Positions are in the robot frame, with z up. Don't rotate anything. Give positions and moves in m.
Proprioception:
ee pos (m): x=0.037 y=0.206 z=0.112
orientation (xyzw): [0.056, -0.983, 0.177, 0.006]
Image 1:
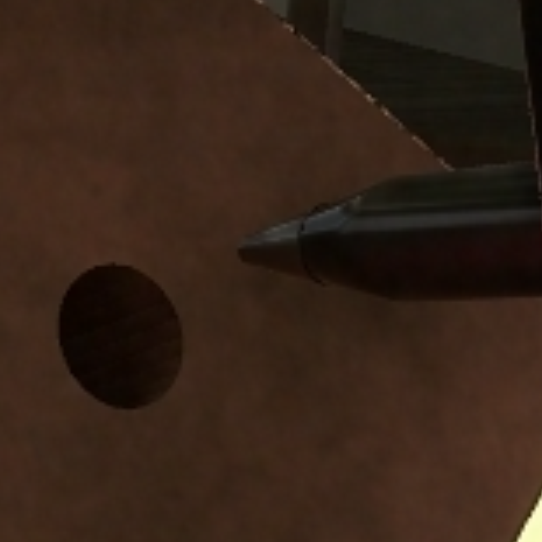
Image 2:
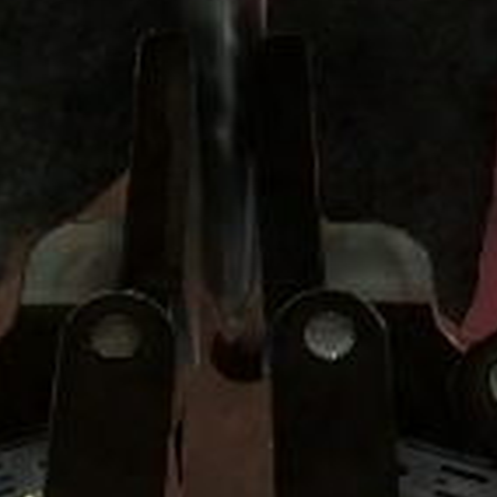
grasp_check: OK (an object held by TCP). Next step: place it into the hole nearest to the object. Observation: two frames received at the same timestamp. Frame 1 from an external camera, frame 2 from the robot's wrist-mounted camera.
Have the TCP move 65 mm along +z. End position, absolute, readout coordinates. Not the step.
x=0.037 y=0.206 z=0.177
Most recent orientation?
[0.056, -0.983, 0.177, 0.006]
